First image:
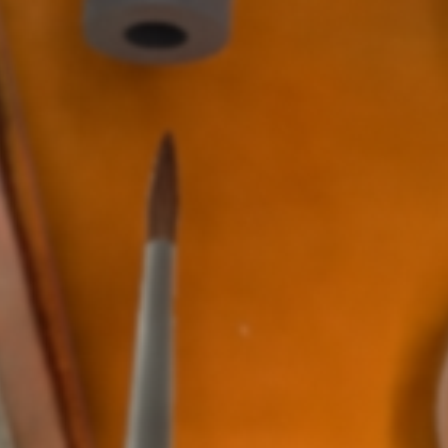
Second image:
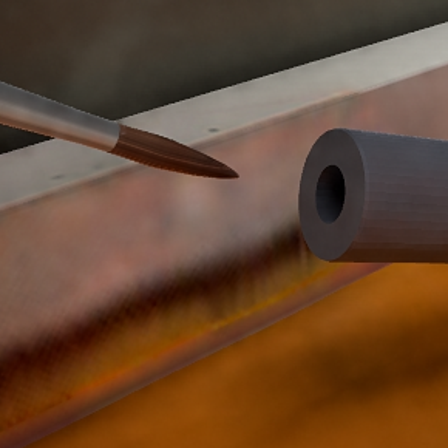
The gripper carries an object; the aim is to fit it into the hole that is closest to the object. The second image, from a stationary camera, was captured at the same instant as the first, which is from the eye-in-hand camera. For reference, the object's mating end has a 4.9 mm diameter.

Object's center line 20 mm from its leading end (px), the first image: (160, 256)
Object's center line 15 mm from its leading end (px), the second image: (138, 145)
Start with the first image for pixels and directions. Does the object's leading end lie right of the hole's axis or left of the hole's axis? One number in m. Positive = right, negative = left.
0.0026
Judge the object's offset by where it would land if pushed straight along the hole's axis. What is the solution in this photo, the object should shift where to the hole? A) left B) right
A
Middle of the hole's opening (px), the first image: (155, 35)
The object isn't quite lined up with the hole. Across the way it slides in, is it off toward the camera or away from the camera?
toward
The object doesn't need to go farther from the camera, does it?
Yes, it does.
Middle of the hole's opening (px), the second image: (330, 194)
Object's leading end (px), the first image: (168, 131)
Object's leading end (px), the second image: (237, 176)
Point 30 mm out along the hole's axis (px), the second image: (132, 181)
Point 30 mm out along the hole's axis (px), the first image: (142, 224)
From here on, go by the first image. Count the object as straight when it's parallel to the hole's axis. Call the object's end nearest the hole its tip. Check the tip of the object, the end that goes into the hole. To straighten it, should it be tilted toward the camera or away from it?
Toward the camera
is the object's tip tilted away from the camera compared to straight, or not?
yes
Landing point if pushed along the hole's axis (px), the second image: (345, 184)
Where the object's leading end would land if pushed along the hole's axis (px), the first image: (175, 25)
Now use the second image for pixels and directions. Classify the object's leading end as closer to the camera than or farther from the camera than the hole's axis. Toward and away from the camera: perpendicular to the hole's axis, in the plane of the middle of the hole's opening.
Closer
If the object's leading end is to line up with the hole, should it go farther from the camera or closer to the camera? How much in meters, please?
0.0042 m farther
